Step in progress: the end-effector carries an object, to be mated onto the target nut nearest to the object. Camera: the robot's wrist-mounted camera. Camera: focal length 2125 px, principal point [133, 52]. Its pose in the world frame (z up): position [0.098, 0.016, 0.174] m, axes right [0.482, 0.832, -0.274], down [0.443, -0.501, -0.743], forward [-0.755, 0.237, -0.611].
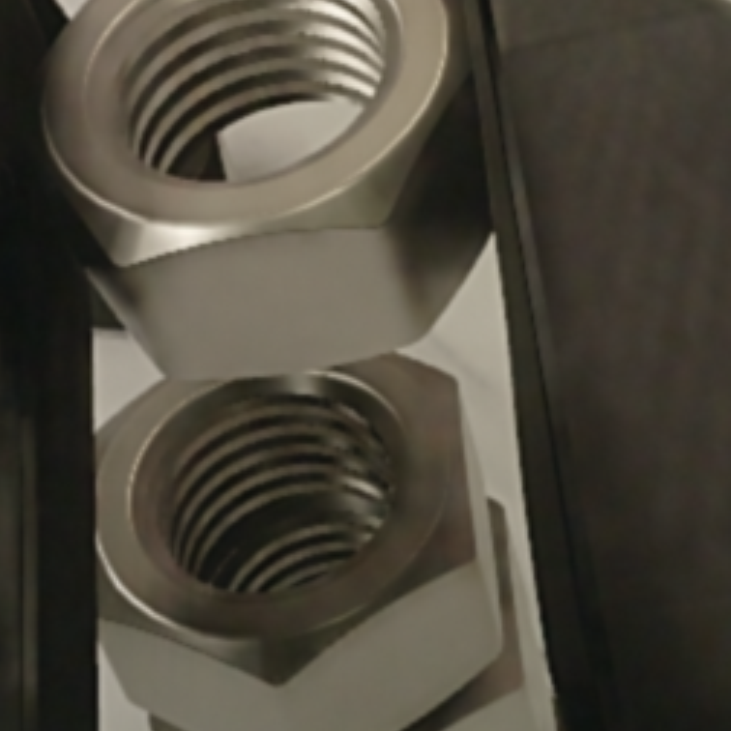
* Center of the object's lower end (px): [293, 209]
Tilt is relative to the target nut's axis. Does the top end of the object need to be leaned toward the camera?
No
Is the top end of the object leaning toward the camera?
Yes
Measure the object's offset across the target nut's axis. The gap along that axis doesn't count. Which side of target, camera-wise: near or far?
Far.
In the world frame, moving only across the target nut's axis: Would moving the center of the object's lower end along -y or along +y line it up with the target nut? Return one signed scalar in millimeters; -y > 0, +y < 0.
+7
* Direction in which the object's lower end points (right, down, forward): [0.28, 0.69, 0.67]
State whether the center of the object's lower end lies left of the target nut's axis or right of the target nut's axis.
Right
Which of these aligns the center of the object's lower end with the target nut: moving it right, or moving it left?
Left
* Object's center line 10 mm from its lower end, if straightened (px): [250, 78]
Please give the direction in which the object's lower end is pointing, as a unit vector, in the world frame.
[-0.07, 0.04, -1.00]
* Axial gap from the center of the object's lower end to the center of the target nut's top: 16 mm
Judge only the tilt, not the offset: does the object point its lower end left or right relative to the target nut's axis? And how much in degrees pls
1 degree right
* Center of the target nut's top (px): [265, 474]
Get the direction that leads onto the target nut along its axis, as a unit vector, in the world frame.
[0.00, 0.00, -1.00]
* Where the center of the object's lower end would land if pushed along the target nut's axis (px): [354, 395]
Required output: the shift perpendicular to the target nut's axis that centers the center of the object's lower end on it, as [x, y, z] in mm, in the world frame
[1.2, -7.4, 0.0]
